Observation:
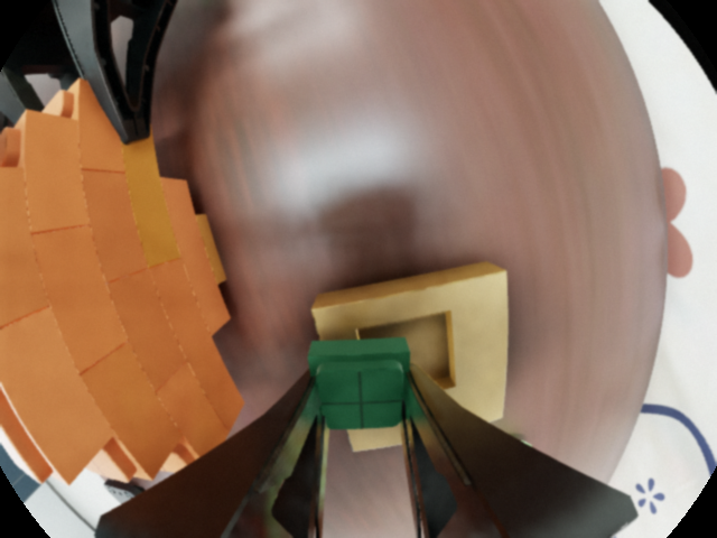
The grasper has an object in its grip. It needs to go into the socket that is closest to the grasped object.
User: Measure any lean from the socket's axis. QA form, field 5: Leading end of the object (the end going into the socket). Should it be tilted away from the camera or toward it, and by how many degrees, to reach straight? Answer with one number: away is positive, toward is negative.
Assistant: 4°

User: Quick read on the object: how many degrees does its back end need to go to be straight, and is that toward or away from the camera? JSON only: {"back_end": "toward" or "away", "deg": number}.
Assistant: {"back_end": "toward", "deg": 4}

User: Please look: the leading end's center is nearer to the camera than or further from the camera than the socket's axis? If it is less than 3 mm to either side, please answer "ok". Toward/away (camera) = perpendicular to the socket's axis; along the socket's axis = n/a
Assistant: Nearer

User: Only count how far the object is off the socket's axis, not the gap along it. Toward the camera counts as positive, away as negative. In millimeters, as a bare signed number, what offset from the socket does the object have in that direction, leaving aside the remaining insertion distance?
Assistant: 4.3

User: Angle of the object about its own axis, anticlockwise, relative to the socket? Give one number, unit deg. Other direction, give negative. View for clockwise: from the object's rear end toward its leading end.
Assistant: -8

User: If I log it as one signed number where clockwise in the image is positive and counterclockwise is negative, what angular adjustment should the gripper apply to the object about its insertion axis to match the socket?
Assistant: -8°
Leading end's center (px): (360, 376)
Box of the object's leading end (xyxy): [311, 336, 405, 408]
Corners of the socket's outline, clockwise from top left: (355, 329), (450, 309), (455, 386), (372, 404)
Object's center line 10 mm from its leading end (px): (360, 394)
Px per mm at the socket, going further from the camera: 2.1
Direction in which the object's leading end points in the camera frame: [-0.01, -0.27, 0.96]
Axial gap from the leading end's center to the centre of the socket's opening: 10.8 mm
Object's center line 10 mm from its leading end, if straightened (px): (360, 393)
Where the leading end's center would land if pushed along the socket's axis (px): (360, 361)
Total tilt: 4 degrees
